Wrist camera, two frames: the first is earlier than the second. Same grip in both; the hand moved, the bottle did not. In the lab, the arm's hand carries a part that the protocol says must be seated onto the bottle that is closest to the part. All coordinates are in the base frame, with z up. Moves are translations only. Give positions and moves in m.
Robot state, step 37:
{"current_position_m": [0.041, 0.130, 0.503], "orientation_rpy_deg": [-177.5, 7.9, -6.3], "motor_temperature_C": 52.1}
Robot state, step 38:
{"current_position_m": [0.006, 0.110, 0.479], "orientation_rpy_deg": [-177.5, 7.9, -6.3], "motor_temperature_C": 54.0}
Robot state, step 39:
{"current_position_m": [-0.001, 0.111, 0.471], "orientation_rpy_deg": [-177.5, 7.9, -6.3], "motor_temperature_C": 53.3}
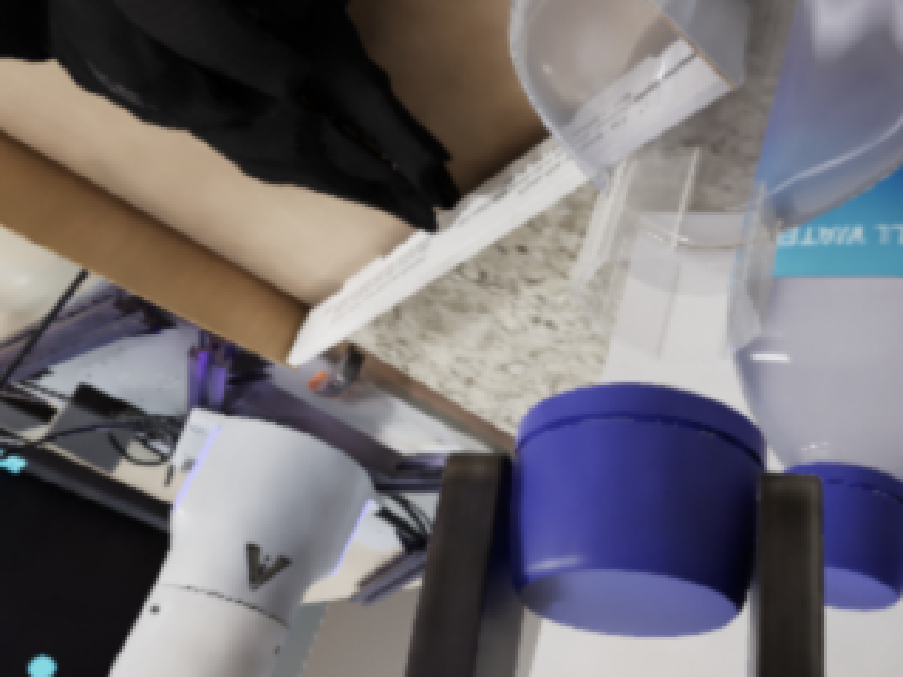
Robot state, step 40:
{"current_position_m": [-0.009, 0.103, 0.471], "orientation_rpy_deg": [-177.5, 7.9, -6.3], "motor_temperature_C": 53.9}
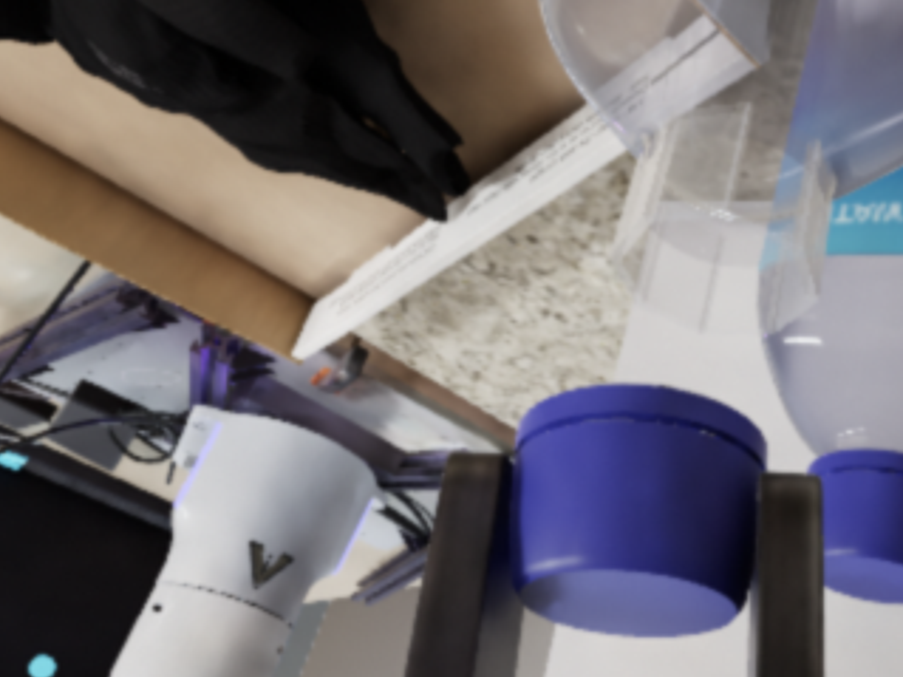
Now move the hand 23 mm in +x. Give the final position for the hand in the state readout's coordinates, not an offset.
[0.014, 0.103, 0.471]

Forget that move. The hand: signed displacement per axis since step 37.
[-0.050, -0.027, -0.032]
